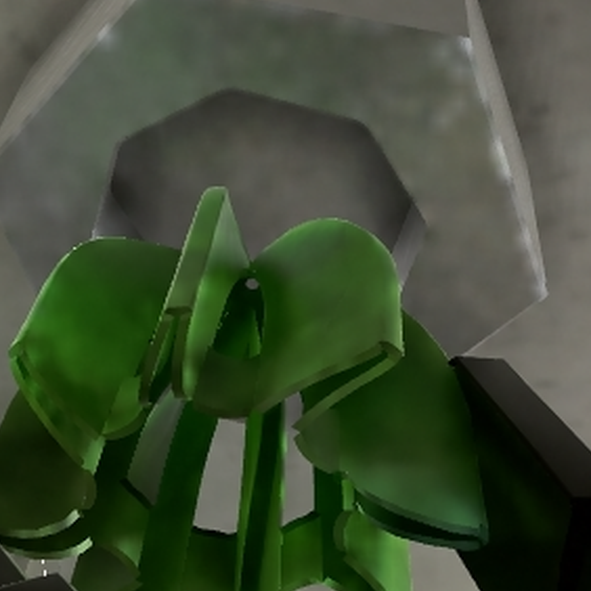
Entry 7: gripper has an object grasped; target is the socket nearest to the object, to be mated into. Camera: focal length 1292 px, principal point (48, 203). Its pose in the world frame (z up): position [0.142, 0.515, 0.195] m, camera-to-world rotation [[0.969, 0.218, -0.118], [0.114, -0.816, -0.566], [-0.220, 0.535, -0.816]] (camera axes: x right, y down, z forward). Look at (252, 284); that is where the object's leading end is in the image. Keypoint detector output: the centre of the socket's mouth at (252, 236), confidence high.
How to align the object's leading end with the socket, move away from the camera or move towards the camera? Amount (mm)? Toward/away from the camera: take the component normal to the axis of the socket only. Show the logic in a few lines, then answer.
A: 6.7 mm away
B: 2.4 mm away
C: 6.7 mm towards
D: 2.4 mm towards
Leading end at (252, 284), socket at (252, 236)
Gap along the axis ≈ 15.8 mm
Pushed straight in, it lands at (261, 224)
Its miss has a component of 12.9 px towards the camera
Scale that way ≈ 5.29 px/mm
Offset = 12.9 / 5.29 = 2.4 mm
Answer: B

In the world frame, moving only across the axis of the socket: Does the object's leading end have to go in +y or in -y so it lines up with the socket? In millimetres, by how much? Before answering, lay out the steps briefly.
Move right ≈ -1.0 mm, along [1.00, 0.08, 0.00]
Move away from the camera ≈ 2.4 mm, along [0.08, -1.00, 0.00]
y: -1.0 × 0.08 + 2.4 × -1.0 = -2.5 mm
Answer: 2.5 mm -y

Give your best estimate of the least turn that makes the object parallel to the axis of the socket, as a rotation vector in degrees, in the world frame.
[2, 1, 0]

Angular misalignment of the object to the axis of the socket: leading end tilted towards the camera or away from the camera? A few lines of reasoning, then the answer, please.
If it were straight, the object would be seen about 36° from end-on
It's seen about 34° from end-on
Its rear end leans 36 - 34 = 2° towards the camera, so its leading end points away from the camera
Answer: Away

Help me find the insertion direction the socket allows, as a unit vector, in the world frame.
[0.00, 0.00, -1.00]

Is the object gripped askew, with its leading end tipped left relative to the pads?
No

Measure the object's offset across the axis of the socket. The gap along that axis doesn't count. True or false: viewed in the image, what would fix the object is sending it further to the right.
False

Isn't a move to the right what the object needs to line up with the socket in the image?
No

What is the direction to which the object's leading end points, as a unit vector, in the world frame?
[0.01, -0.04, -1.00]

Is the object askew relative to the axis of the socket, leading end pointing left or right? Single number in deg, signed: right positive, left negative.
0
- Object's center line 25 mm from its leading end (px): (234, 390)
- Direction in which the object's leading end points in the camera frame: [0.23, -0.50, 0.84]
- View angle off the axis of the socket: 34 degrees
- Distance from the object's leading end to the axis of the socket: 2.6 mm
